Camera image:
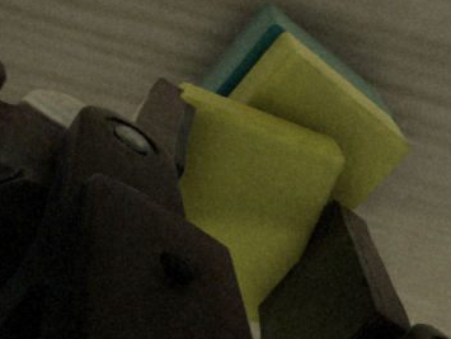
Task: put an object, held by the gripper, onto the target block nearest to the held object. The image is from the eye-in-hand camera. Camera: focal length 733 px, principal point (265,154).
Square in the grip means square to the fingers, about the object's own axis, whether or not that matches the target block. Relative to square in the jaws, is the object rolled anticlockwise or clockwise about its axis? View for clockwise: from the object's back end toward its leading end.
Anticlockwise
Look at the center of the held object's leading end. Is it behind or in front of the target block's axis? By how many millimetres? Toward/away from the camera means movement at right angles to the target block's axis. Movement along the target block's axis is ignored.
Behind, 1.7 mm
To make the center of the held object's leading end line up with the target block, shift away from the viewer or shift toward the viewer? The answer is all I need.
Toward
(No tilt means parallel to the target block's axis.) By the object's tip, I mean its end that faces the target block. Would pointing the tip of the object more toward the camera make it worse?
No
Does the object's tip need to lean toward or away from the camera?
It needs to lean toward the camera.
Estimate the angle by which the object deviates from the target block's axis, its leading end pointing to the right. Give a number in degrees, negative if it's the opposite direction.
-1
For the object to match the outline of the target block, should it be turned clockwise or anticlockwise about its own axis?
Clockwise
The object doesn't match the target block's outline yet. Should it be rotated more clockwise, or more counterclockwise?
It should be rotated more clockwise.
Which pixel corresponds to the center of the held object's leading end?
(225,194)
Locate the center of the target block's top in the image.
(293,170)
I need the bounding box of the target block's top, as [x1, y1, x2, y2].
[171, 49, 415, 277]
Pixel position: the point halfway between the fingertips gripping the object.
(227,195)
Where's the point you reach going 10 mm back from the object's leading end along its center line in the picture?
(226,216)
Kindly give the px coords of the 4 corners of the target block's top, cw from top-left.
(293,49), (415,149), (293,277), (171,192)
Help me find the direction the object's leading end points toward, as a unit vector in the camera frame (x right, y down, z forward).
[-0.07, -0.31, 0.95]
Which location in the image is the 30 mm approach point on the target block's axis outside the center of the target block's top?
(315,258)
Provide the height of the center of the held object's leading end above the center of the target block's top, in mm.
1.9 mm
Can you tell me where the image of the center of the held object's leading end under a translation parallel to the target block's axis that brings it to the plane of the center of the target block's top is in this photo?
(225,189)
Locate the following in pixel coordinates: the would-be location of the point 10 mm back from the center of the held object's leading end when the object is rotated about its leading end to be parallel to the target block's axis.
(226,220)
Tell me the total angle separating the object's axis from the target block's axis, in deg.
4 degrees
